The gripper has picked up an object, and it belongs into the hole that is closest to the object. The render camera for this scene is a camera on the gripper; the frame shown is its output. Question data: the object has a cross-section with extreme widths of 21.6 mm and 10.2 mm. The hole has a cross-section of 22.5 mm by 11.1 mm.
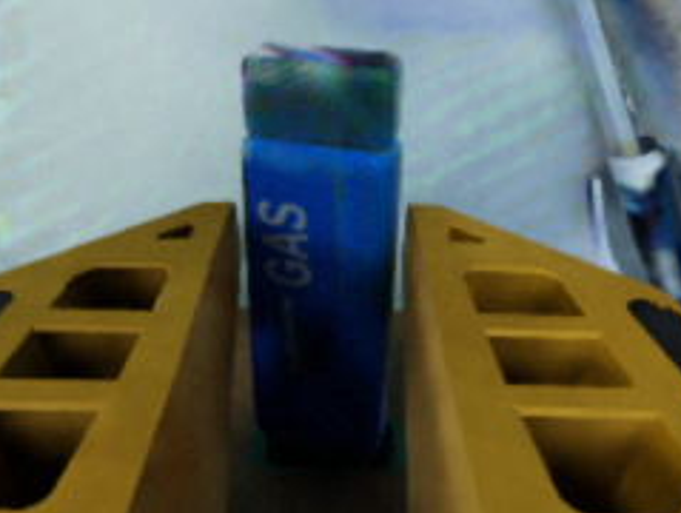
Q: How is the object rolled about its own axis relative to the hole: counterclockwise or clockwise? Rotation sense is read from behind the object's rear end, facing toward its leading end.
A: Clockwise
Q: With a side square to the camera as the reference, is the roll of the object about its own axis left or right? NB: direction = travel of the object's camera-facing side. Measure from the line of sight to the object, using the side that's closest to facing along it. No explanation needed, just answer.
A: Left
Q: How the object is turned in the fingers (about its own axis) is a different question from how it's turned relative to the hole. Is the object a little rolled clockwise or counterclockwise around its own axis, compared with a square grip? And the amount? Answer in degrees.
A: 15 degrees clockwise
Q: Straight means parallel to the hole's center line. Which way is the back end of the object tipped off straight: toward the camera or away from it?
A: The back end is tipped toward the camera.
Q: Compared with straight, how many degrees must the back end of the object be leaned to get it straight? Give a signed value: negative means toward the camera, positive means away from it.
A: +5°
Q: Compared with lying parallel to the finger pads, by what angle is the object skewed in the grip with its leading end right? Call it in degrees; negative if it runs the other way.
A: 0
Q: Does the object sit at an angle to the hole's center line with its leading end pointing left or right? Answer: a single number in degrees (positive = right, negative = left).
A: 1
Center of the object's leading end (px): [319, 430]
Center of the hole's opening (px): [328, 440]
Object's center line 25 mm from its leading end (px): [320, 313]
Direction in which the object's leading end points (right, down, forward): [0.00, 0.91, 0.41]
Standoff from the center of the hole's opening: 0.2 cm
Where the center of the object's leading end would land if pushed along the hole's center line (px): [319, 439]
